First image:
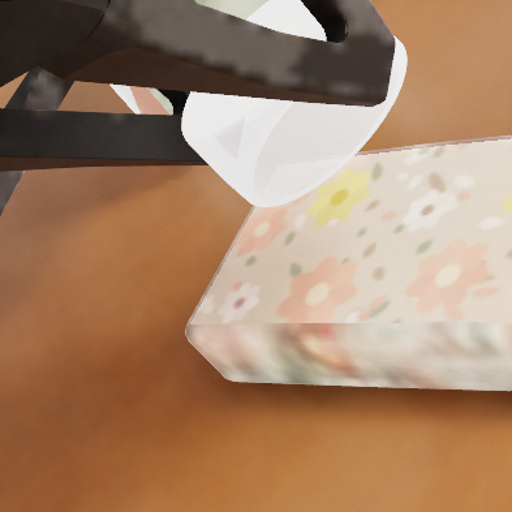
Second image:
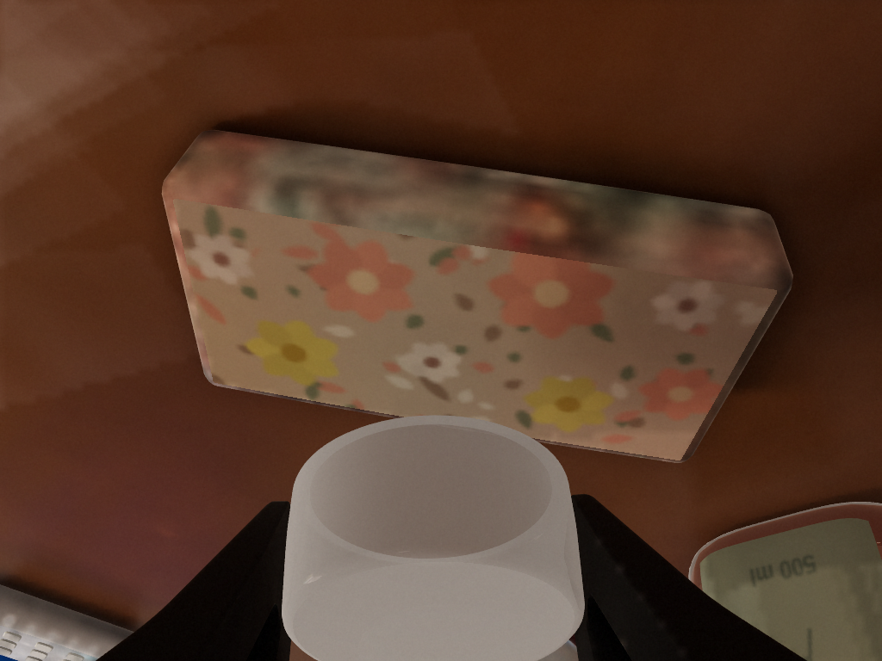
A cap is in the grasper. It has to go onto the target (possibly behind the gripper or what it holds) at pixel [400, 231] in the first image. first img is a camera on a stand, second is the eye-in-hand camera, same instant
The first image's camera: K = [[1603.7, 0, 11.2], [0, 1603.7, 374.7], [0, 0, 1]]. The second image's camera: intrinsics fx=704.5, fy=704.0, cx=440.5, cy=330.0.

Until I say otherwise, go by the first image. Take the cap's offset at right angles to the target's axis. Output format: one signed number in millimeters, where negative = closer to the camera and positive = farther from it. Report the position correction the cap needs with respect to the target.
-1
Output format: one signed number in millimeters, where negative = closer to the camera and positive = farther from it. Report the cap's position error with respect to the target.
1
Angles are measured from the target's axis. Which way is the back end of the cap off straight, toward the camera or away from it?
Away from the camera, by 6°.
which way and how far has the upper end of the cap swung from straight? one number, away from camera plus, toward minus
+6°
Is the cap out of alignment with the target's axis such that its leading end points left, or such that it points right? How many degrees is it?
Right, 7 degrees
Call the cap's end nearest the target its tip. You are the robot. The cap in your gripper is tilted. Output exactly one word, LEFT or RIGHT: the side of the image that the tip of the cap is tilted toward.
RIGHT
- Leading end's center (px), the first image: (323, 123)
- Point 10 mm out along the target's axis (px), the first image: (375, 201)
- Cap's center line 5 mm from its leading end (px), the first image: (307, 107)
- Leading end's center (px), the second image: (431, 499)
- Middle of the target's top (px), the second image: (457, 346)
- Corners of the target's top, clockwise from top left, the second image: (162, 192), (793, 282), (687, 467), (211, 393)
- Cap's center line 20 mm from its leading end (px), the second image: (434, 623)
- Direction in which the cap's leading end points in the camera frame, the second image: [-0.03, -0.70, 0.72]
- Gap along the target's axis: 32 mm
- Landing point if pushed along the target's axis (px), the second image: (455, 355)
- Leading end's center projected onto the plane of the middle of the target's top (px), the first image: (405, 222)
